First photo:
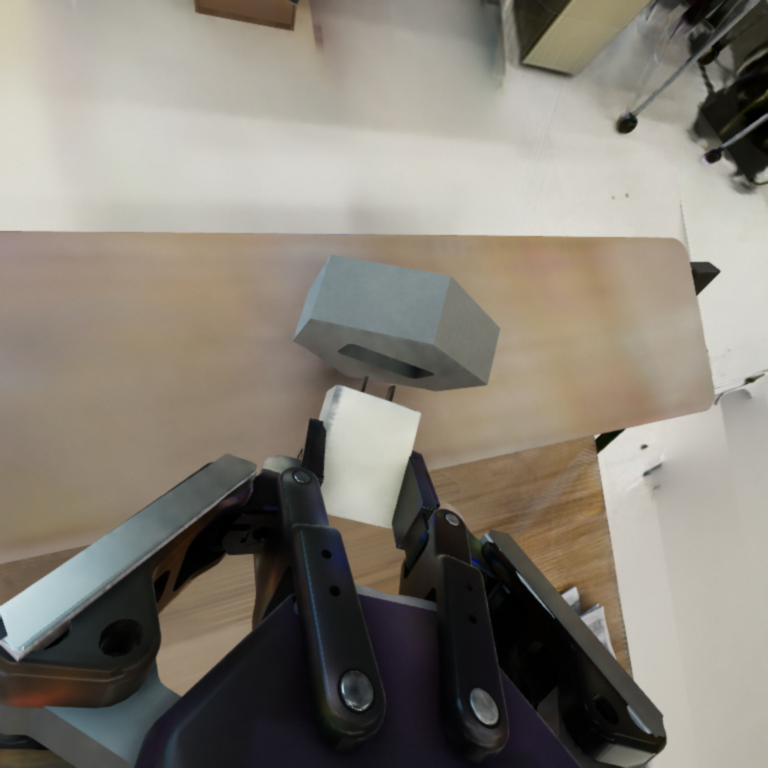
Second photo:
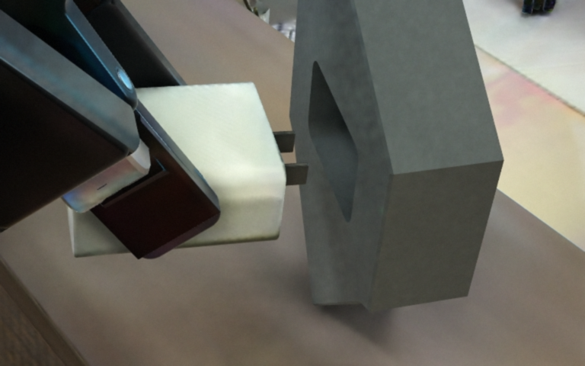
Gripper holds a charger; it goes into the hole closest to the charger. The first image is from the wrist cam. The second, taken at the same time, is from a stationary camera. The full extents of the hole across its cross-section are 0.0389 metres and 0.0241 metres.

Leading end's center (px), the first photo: x=379, y=381
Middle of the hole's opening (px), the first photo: x=385, y=362
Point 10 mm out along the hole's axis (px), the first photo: x=378, y=385
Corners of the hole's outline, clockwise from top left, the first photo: x=335, y=352, x=350, y=342, x=437, y=374, x=412, y=379
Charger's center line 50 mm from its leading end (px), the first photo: x=347, y=498
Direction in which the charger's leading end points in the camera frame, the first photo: [0.25, -0.94, 0.23]
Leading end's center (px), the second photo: x=300, y=157
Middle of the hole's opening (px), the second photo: x=331, y=140
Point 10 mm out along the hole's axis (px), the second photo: x=291, y=144
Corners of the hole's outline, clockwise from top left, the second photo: x=313, y=54, x=359, y=154, x=349, y=230, x=307, y=128
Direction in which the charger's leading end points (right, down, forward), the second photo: [0.96, -0.08, 0.25]
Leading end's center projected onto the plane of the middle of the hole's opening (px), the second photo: x=330, y=153
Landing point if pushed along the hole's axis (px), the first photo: x=383, y=364

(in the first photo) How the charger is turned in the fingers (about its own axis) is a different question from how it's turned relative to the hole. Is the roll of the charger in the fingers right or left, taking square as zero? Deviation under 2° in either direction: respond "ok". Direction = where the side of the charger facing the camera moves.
ok

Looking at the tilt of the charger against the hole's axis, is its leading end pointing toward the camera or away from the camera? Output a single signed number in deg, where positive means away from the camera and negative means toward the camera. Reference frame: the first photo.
3

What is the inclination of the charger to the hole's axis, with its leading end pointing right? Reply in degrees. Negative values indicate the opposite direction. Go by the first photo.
0

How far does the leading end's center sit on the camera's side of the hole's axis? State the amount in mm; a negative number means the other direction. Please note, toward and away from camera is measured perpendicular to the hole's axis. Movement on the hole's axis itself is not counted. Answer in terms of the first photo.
-3.6

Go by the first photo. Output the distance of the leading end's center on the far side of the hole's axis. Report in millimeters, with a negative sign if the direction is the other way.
3.6
